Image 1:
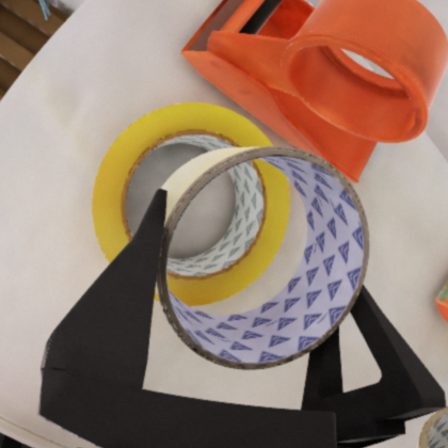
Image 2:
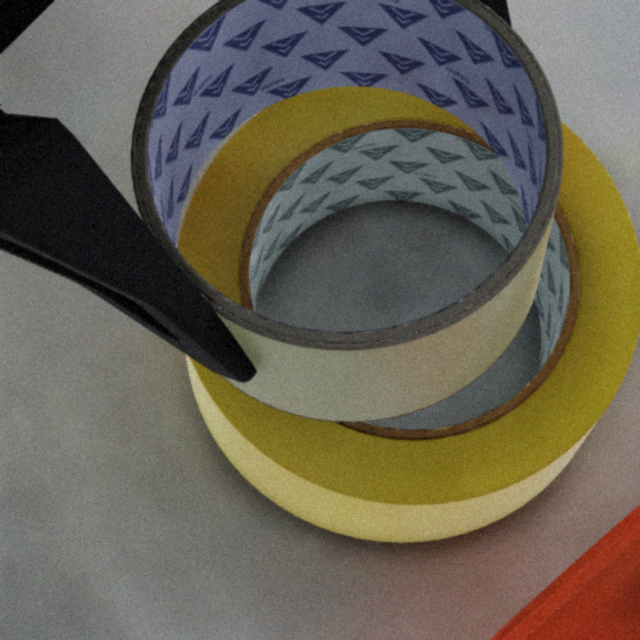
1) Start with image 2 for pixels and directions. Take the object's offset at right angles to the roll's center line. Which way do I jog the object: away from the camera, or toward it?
away
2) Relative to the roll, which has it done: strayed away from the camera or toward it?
toward
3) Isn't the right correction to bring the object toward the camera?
No
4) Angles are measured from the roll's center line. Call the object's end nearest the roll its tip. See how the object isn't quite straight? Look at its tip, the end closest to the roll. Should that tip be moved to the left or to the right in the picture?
Left
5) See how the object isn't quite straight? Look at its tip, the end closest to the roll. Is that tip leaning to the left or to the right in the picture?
Right
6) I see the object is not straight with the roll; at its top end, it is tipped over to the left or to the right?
It is tipped to the left.
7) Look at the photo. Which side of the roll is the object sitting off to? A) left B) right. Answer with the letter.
A
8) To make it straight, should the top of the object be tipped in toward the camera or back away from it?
It should be tipped 2 degrees in toward the camera.
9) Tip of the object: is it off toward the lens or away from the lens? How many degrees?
Toward the lens, 2°
